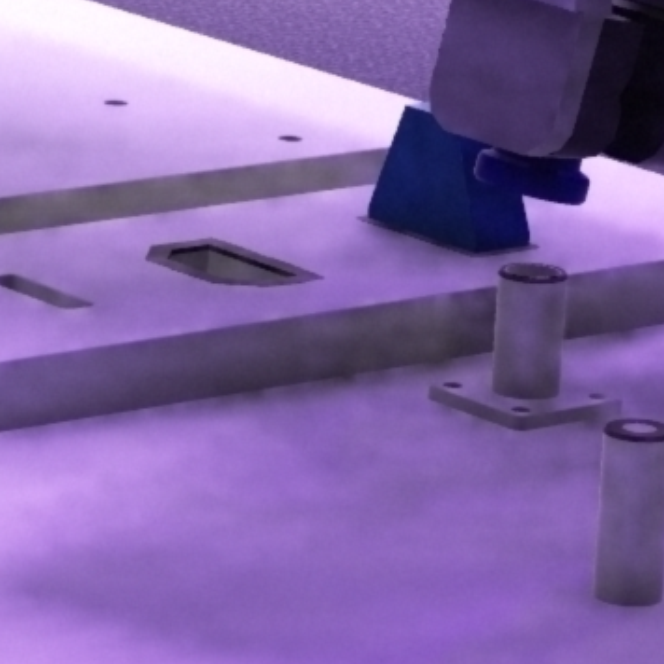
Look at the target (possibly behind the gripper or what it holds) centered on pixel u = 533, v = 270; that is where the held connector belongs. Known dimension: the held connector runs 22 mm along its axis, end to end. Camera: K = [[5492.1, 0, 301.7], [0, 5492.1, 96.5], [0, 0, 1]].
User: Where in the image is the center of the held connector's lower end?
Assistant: (528, 190)
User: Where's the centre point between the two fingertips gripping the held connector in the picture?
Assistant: (569, 159)
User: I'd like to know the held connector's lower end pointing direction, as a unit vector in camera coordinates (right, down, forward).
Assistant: [-0.24, 0.96, 0.10]
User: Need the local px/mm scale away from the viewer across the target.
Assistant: 2.0
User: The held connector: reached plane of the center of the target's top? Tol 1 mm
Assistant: No
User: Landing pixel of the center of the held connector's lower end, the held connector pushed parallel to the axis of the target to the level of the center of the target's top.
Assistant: (523, 273)
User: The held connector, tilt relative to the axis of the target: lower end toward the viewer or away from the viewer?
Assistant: Toward
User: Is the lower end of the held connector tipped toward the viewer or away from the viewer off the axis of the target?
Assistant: Toward
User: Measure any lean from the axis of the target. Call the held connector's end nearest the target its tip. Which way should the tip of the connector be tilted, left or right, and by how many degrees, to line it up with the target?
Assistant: Right, 10 degrees
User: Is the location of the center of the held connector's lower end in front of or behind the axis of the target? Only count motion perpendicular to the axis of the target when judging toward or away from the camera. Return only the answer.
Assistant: In front
